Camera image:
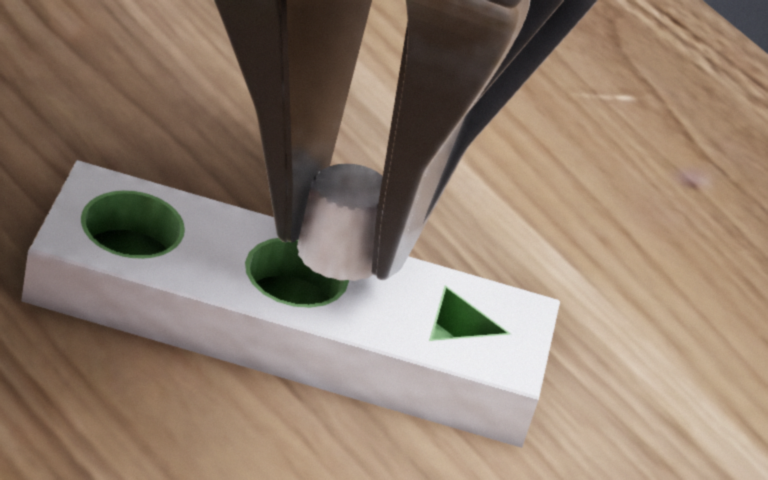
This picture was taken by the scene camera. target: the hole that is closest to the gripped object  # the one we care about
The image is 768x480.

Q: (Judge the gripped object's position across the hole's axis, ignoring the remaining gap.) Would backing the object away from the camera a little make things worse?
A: No
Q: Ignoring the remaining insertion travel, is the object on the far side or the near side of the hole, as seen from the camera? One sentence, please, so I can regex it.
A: It is on the near side.
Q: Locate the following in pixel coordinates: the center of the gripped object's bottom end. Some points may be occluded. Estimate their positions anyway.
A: (342, 252)
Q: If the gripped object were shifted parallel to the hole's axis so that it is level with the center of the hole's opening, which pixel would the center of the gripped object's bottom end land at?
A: (333, 291)
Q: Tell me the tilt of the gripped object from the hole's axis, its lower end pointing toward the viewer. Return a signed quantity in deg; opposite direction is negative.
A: 2.1
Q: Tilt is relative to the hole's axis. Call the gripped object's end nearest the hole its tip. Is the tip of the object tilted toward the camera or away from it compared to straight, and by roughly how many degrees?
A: Toward the camera, 2.1°
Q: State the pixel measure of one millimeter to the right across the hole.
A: 5.1
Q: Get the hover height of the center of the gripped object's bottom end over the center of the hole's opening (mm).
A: 10.2
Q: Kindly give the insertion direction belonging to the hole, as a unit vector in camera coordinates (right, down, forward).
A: [-0.20, 0.75, 0.63]
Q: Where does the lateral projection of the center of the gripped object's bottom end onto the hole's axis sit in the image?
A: (306, 232)
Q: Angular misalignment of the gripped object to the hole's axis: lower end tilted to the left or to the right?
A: right
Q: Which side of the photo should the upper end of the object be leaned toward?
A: The right.
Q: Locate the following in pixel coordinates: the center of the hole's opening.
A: (297, 271)
